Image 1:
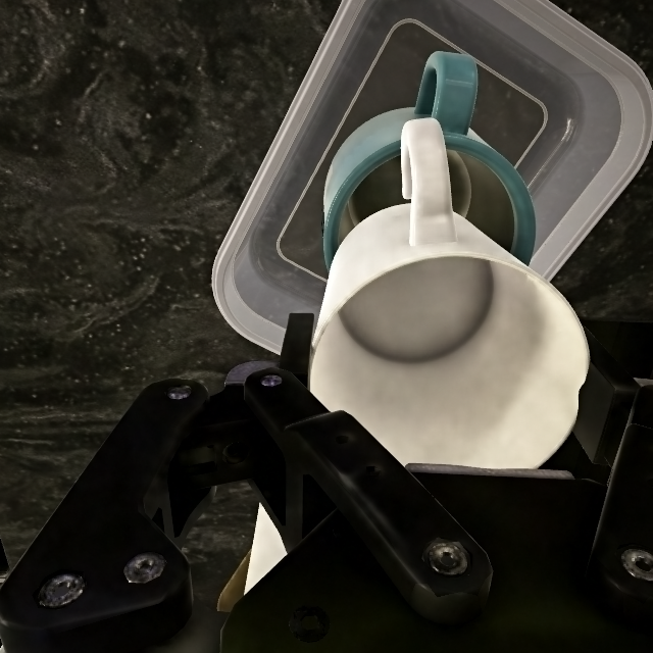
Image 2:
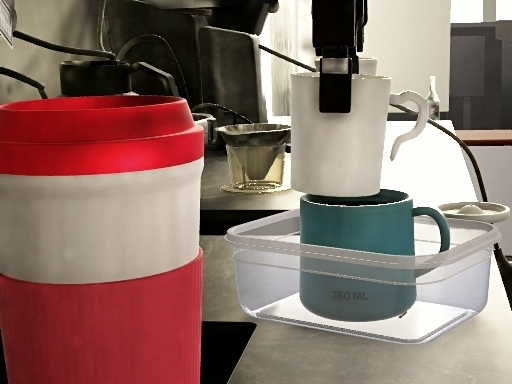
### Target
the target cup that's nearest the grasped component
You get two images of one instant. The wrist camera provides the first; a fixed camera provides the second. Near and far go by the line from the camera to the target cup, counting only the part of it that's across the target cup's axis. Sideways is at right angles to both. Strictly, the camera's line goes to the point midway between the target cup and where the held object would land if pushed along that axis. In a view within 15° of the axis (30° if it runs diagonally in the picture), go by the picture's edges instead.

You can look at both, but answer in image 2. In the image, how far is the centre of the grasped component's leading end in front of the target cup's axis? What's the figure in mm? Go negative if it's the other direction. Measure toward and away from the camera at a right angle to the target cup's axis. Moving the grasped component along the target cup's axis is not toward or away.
-6.8

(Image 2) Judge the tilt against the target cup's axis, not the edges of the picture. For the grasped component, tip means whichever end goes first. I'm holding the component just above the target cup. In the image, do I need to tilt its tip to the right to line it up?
Yes

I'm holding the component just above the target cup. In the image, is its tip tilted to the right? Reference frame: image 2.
No

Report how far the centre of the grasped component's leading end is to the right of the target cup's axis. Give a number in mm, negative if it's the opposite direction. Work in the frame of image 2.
-15.4

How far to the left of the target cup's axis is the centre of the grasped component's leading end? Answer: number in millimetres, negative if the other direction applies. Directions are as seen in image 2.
15.4
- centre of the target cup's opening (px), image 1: [429, 244]
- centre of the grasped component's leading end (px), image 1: [411, 286]
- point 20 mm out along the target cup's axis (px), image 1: [436, 262]
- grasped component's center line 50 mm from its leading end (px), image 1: [428, 337]
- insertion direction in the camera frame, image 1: [0.03, -0.45, 0.89]
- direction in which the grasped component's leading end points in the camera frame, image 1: [0.03, -0.38, 0.92]
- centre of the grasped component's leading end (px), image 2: [334, 189]
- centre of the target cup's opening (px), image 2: [356, 196]
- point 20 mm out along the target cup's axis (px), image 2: [355, 169]
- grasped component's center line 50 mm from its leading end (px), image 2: [338, 121]
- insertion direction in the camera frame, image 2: [0.03, 0.99, 0.16]
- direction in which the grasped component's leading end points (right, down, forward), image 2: [-0.04, 0.98, 0.17]
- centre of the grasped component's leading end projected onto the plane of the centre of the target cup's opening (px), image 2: [334, 195]
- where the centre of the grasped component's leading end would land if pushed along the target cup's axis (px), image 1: [410, 282]

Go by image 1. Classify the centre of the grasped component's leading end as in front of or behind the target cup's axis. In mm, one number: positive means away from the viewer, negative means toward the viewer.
12.3

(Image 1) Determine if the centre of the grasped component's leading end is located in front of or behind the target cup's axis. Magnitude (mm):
behind, 12.3 mm

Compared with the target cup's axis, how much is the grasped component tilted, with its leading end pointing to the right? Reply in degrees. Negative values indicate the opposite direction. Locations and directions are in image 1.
-1
